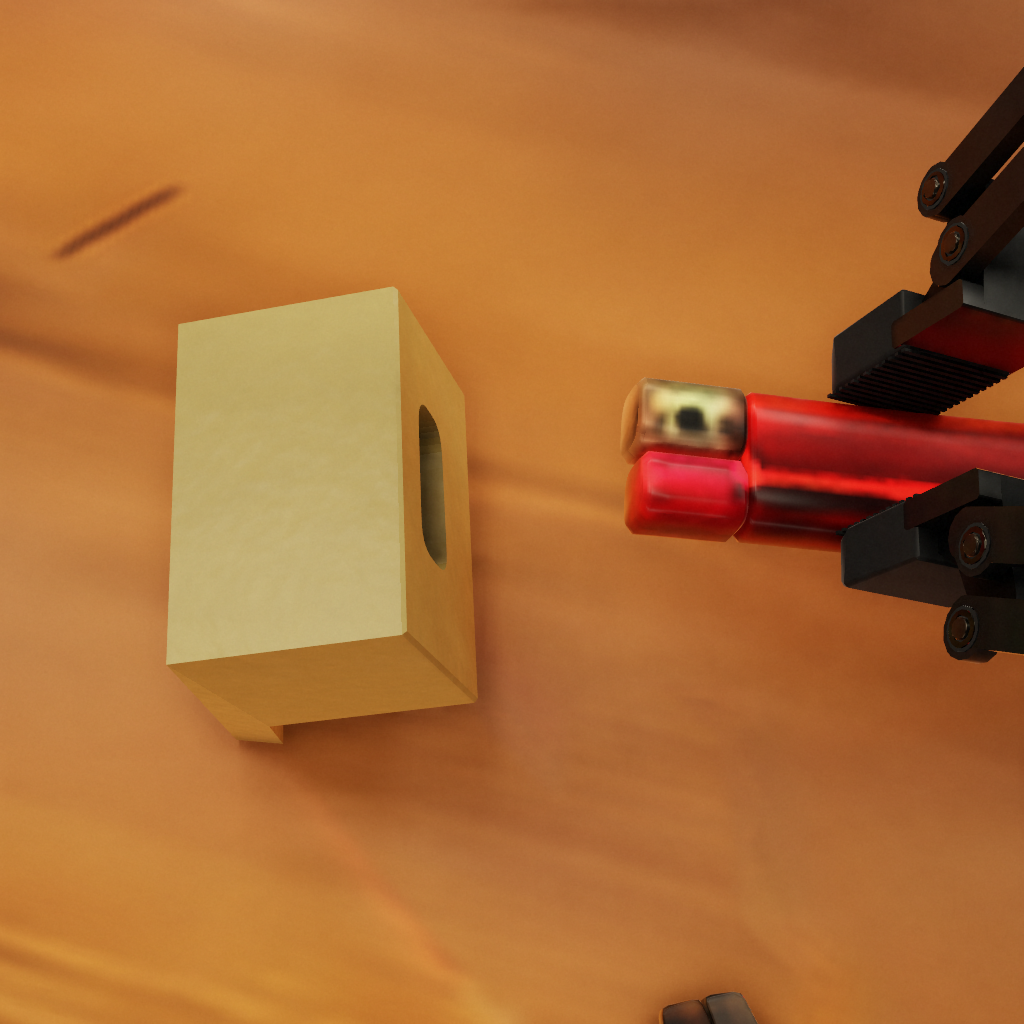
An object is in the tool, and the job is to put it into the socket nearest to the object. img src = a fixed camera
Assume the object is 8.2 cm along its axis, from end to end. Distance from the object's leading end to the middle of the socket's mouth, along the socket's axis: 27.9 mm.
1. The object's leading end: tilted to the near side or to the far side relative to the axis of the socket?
Near side

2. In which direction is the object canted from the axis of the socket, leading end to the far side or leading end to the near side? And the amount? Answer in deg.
22° to the near side

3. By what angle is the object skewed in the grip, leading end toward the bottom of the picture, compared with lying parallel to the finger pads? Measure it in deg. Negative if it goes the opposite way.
0

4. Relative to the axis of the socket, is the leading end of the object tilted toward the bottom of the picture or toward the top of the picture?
Up

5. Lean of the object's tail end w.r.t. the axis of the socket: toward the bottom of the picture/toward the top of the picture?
Down
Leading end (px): (627, 453)
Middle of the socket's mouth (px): (432, 486)
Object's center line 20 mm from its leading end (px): (766, 468)
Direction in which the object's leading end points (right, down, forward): [-0.98, -0.10, -0.18]
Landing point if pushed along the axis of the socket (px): (432, 482)
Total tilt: 26°
